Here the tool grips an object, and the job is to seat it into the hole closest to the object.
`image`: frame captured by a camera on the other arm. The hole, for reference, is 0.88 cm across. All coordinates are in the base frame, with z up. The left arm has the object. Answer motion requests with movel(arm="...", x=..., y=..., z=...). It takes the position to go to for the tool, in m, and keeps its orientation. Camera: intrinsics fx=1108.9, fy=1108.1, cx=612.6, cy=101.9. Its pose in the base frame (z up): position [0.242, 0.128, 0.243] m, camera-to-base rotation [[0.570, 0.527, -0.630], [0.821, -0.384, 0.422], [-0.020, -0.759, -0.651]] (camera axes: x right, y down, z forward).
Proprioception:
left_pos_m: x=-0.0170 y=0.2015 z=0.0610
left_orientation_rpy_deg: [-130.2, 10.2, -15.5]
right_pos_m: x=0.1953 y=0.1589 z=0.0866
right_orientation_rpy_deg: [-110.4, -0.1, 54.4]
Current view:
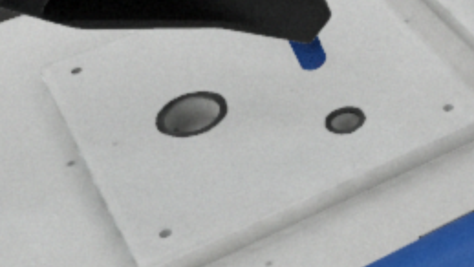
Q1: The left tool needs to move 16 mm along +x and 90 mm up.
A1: movel(arm="left", x=-0.0010, y=0.2015, z=0.1510)
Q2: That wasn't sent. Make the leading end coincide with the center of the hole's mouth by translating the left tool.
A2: movel(arm="left", x=-0.0169, y=0.2066, z=0.0348)
